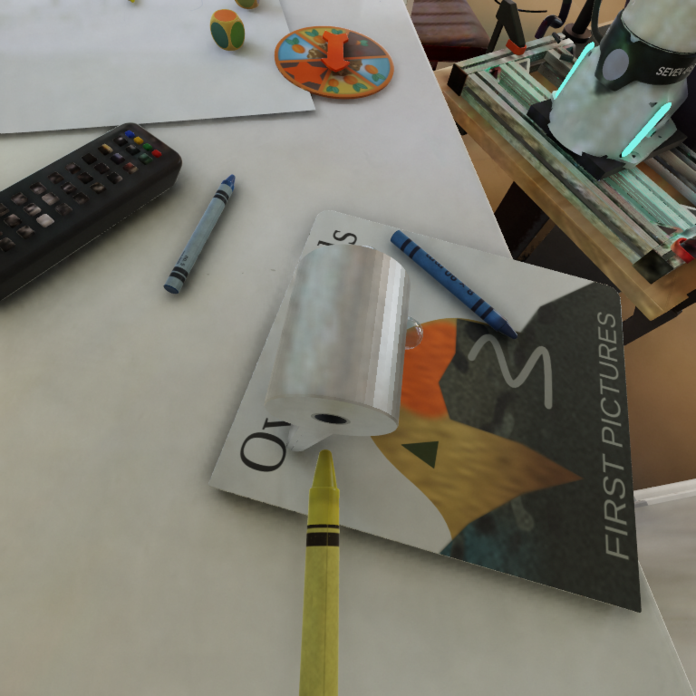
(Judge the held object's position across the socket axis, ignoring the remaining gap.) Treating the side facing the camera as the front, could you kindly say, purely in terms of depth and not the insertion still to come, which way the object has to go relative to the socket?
Toward the front
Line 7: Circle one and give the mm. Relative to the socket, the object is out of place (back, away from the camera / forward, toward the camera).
Back, away from the camera, 4.3 mm
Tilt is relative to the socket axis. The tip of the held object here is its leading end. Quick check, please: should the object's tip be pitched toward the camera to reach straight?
Yes
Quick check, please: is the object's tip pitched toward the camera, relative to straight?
No
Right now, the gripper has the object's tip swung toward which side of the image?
Left
